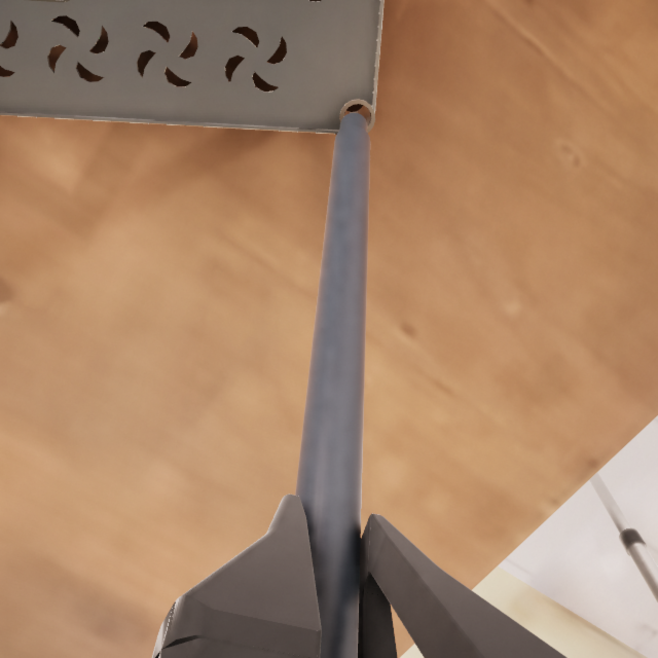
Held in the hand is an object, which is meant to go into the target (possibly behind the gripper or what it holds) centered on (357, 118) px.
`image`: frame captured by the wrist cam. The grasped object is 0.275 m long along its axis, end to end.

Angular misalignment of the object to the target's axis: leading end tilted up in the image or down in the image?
Up

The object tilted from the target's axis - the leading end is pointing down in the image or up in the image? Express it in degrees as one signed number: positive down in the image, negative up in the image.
-13

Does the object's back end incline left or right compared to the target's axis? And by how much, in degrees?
Left, 4°

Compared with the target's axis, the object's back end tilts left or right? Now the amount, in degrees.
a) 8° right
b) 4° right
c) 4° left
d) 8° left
c

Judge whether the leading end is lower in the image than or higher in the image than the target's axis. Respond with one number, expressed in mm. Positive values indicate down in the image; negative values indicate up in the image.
+2.4

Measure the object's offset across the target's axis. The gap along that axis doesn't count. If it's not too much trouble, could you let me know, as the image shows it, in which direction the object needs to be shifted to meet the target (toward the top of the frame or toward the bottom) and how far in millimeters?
Toward the top of the frame, 2.4 mm

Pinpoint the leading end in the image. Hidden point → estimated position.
(353,125)

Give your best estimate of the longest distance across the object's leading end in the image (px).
27 px

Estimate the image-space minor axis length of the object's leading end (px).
26 px

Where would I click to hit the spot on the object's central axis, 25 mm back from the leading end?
(352,149)

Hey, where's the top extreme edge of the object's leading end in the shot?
(353,112)

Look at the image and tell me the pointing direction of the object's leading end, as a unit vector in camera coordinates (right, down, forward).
[0.05, -0.62, 0.79]

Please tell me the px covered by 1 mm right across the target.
2.1

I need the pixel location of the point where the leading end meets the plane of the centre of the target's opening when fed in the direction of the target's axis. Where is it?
(353,123)
